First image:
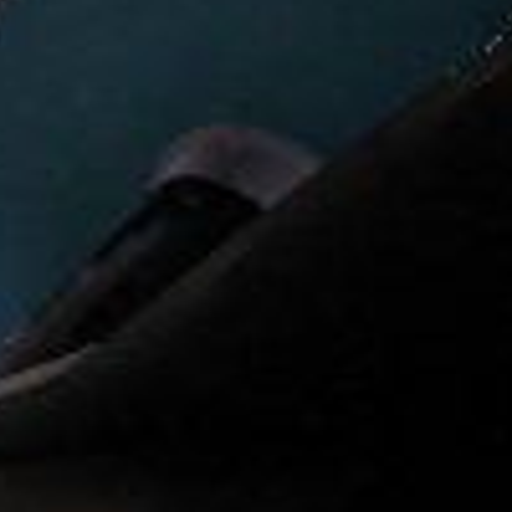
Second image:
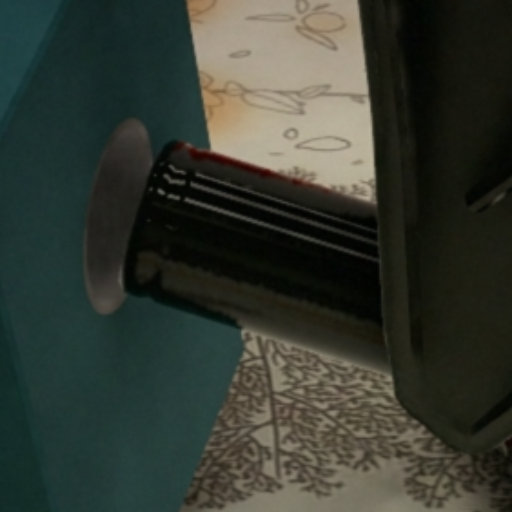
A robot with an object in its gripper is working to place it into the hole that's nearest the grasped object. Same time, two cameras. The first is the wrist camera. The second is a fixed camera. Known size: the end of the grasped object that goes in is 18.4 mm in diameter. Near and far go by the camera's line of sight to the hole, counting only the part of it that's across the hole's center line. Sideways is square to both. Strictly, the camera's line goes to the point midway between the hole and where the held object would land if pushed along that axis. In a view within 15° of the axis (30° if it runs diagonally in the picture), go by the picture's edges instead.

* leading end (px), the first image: [260, 265]
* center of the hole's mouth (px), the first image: [274, 256]
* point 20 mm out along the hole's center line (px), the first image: [123, 431]
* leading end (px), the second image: [142, 213]
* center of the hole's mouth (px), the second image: [119, 216]
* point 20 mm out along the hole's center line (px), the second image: [285, 242]
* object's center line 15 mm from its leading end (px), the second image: [267, 253]
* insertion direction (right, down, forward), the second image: [-0.96, -0.15, 0.23]
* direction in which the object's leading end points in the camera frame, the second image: [-0.95, -0.30, 0.02]
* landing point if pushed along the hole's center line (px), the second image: [115, 209]
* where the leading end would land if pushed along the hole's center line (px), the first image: [282, 240]
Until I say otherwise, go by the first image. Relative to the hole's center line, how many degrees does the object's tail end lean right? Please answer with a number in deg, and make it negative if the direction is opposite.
-1
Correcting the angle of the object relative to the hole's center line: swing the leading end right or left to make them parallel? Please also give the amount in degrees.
1° left
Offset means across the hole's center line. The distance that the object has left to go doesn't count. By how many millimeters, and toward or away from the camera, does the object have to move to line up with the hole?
1.9 mm away from the camera.
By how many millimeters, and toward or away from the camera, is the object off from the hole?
1.9 mm toward the camera.
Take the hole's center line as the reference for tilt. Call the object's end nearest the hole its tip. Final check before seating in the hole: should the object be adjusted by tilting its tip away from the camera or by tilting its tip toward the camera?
It should be adjusted by tilting its tip 15° away from the camera.
